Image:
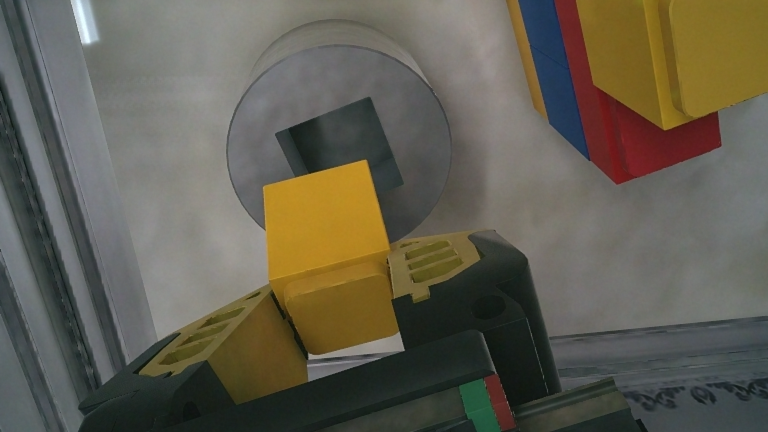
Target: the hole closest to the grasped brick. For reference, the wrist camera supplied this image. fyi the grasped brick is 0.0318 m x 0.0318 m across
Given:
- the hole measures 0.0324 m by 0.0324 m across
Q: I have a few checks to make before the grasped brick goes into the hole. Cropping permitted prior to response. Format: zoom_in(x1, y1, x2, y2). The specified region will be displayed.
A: zoom_in(90, 40, 480, 430)
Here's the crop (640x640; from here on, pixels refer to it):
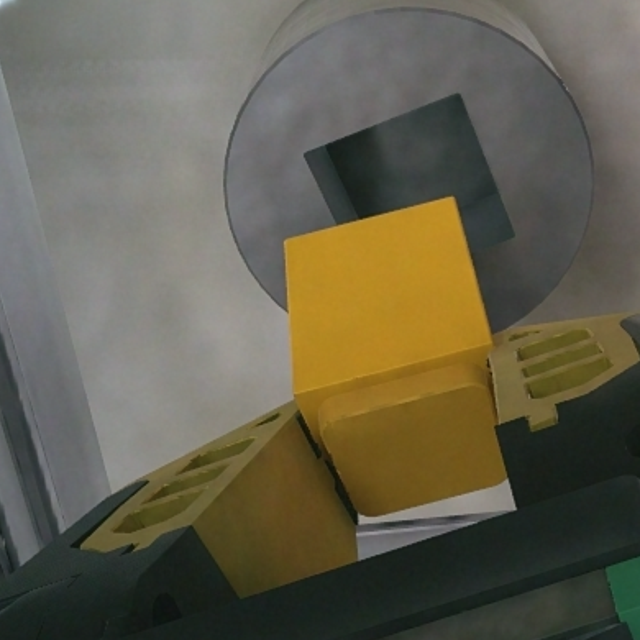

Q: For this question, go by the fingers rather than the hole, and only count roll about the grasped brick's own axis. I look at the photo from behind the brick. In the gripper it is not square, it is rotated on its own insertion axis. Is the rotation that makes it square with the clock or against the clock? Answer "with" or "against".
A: against

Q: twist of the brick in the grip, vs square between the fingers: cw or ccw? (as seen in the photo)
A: cw

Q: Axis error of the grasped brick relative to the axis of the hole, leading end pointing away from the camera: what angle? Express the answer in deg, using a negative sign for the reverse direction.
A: -15

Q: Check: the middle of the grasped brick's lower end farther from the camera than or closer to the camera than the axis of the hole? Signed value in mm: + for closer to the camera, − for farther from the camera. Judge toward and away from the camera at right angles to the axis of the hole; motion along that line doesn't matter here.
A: -12

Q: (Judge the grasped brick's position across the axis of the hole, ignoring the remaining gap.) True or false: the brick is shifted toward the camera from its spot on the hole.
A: False

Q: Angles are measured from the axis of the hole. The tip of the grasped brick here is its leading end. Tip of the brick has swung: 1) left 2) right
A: 1

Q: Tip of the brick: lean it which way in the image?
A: Right

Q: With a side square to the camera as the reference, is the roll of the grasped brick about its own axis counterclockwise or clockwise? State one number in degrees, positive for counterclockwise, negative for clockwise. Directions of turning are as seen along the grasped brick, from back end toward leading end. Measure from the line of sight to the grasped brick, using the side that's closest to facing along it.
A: 7

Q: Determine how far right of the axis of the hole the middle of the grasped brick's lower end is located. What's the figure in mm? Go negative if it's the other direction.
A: -5

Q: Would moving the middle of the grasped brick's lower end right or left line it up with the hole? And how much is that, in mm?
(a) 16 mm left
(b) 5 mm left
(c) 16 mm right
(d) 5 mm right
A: d

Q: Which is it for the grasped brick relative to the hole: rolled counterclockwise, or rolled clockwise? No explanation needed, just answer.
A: clockwise

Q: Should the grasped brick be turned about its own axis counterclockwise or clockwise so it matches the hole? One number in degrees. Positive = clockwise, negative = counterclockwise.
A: -8

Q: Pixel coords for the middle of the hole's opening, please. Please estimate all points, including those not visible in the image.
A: (412, 196)

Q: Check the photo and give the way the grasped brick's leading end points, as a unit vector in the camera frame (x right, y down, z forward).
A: [-0.18, -0.66, 0.73]

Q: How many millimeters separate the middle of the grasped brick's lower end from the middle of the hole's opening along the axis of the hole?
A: 13 mm

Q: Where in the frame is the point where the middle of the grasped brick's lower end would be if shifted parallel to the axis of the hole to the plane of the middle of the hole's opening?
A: (389, 252)
